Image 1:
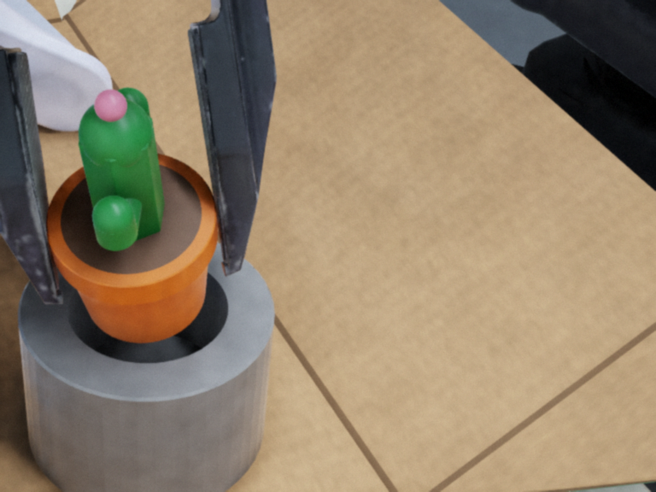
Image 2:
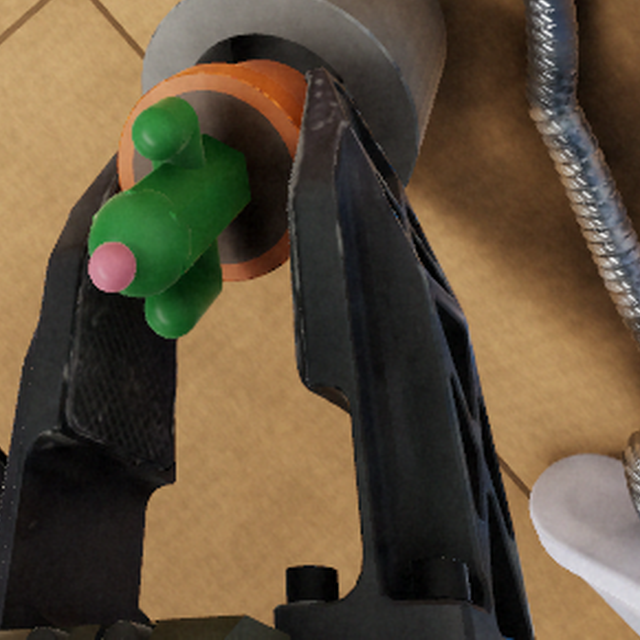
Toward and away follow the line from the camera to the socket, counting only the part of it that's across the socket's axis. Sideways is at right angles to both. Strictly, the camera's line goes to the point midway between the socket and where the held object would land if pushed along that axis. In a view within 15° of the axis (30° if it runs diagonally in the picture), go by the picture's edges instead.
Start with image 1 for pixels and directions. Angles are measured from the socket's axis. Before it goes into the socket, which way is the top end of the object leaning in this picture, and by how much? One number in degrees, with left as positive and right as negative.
6°

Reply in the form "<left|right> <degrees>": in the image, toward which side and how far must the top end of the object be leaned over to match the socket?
right 6

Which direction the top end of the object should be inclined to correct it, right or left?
It should be inclined to the right.

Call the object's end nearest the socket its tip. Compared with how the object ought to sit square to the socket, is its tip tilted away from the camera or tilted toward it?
Away from the camera

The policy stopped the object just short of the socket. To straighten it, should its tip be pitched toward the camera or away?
Its tip should be pitched toward the camera.
